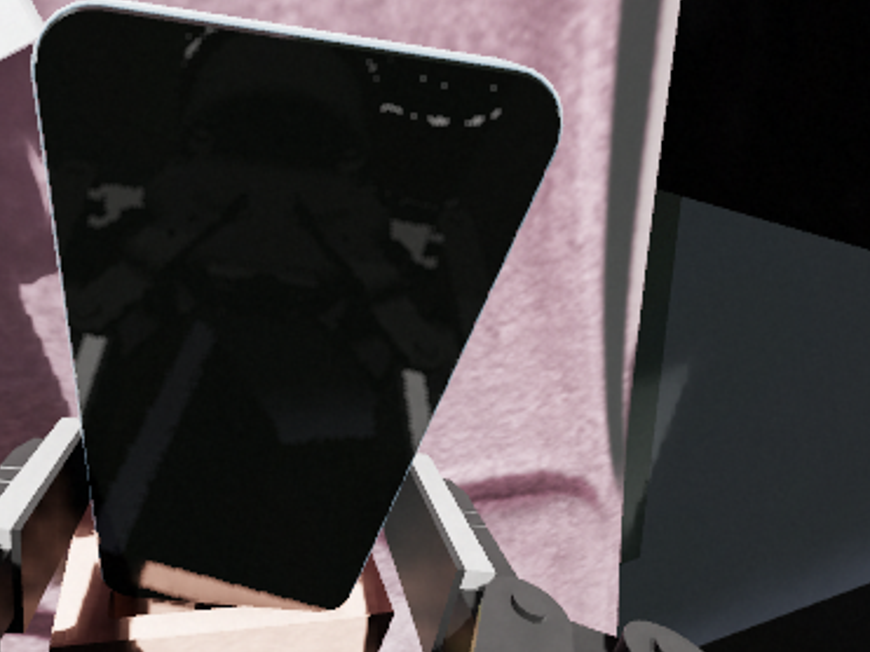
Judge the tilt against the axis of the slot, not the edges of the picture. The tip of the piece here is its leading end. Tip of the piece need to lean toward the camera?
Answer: Yes

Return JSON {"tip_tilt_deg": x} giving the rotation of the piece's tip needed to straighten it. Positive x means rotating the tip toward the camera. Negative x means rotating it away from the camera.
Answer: {"tip_tilt_deg": 7}

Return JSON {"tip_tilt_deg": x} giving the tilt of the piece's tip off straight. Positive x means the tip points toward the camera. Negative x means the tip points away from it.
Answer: {"tip_tilt_deg": -7}

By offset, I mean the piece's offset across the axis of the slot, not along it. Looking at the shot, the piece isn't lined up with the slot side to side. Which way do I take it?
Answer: Right

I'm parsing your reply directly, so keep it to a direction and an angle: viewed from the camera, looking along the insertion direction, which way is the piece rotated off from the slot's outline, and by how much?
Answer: clockwise 10°

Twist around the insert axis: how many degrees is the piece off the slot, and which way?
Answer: 10°, clockwise
